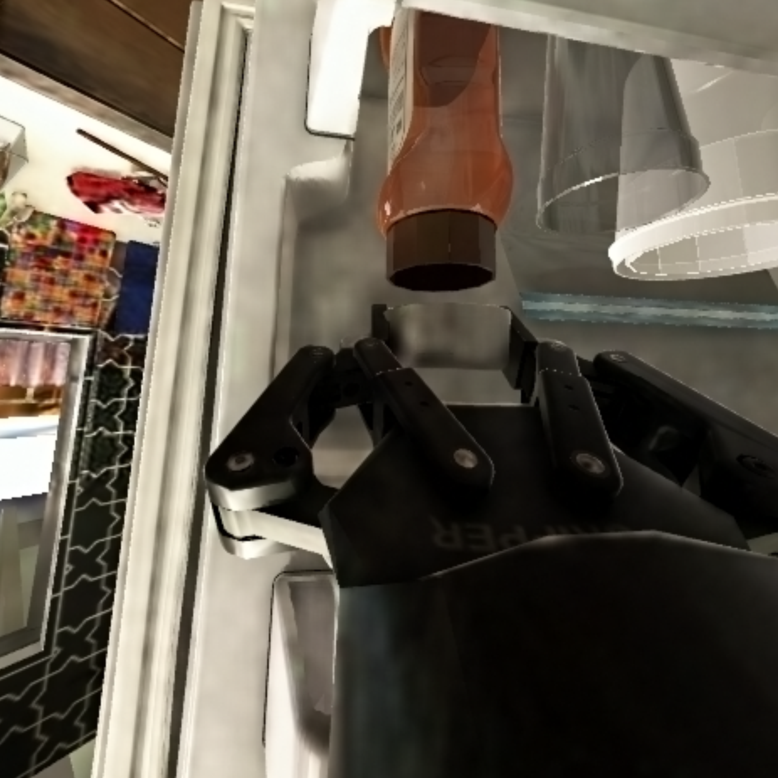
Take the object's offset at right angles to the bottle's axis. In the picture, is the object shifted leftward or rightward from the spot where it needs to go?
It's shifted rightward.

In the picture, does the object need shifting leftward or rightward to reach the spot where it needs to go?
It needs shifting leftward.

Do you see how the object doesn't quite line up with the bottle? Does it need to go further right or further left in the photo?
It needs to go further left.
